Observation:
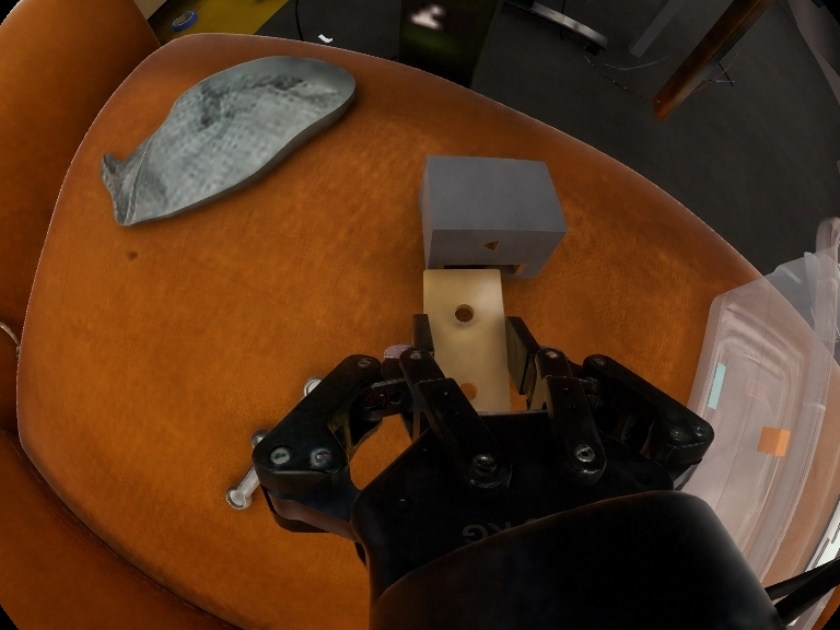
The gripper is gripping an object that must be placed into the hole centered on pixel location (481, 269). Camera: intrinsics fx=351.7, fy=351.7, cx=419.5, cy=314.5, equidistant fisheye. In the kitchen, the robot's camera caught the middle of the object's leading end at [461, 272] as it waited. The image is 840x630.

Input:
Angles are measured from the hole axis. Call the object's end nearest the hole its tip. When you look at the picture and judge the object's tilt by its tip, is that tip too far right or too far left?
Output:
The tip is too far right.
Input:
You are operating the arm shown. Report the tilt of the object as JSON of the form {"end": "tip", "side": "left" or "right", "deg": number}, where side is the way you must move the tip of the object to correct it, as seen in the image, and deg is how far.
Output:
{"end": "tip", "side": "left", "deg": 3}
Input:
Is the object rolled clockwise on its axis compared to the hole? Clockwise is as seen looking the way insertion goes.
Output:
No
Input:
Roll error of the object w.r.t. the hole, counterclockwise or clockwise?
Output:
Counterclockwise
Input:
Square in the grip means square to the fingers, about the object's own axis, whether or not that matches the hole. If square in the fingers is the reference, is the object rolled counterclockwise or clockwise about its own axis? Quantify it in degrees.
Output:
Counterclockwise, 6°
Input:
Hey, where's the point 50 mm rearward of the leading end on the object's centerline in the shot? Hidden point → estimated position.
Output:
[465, 366]
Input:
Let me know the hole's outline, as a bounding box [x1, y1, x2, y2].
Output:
[442, 264, 520, 275]
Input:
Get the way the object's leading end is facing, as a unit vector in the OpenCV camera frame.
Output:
[0.00, -0.94, 0.35]
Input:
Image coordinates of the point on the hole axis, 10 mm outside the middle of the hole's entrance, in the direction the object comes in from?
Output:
[483, 286]
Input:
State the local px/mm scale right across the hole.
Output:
1.9
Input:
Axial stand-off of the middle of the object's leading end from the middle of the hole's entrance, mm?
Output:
1.6 mm
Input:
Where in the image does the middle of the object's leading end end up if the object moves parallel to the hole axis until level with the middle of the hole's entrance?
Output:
[461, 270]
